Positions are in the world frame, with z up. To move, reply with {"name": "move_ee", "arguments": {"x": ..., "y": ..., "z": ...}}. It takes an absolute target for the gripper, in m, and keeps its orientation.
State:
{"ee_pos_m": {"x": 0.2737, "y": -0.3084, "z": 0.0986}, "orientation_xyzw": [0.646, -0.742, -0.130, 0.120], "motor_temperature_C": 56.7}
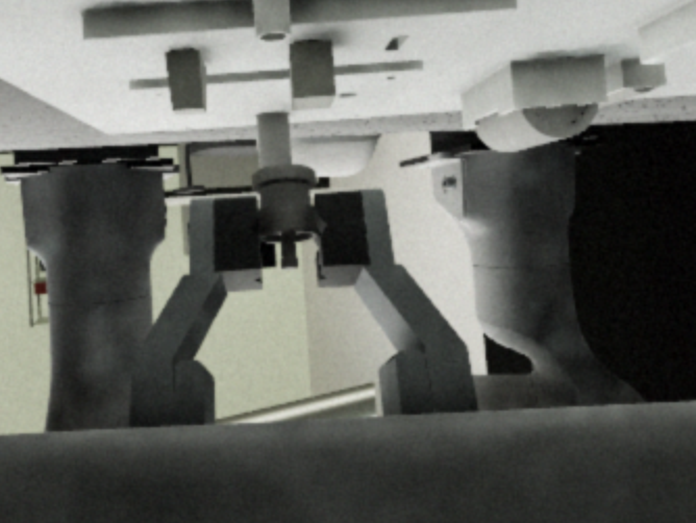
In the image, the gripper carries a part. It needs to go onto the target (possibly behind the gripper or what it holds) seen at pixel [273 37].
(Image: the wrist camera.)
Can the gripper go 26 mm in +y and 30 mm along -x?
{"name": "move_ee", "arguments": {"x": 0.2437, "y": -0.2824, "z": 0.0986}}
